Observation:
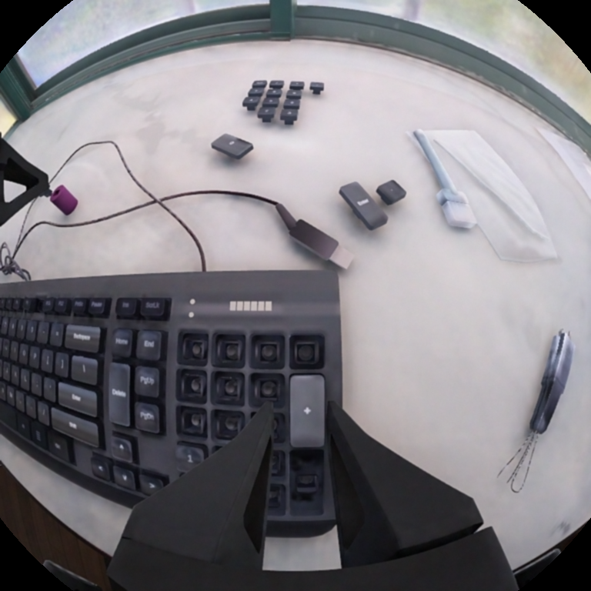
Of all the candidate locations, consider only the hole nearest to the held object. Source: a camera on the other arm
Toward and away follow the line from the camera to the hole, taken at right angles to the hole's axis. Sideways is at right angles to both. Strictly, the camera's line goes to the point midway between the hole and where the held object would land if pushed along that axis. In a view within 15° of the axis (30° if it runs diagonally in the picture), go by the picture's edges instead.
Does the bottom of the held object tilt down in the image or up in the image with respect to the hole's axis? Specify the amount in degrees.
Hard to tell from this view: somewhere between 23° up and 10° down. A closer look or another angle would help.
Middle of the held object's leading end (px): (49, 194)
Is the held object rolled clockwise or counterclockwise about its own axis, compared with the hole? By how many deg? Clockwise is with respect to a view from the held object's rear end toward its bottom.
Can't tell exactly from this view: probably between 16° clockwise and 37° counterclockwise. I'd look again from closer, or from another side.
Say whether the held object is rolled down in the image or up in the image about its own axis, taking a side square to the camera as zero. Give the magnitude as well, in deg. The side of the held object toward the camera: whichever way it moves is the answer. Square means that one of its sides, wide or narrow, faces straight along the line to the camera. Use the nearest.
Can't tell exactly from this view: probably between 60° up and 7° up. I'd look again from closer, or from another side.
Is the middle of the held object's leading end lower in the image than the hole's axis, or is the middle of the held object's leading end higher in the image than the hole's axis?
Lower
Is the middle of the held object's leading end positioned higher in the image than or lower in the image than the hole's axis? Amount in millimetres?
Lower, 5.8 mm
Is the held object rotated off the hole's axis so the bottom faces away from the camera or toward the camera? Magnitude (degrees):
Unclear from this view: probably between 1° away and 35° away. I'd look again from closer, or from another side.
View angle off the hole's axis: 67°
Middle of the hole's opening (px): (56, 192)
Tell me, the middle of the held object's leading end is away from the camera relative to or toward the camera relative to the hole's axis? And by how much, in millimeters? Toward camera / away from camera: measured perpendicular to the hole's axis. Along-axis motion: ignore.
Unclear from this view: probably between 1.0 mm toward and 12.0 mm away. A closer look or another angle would help.
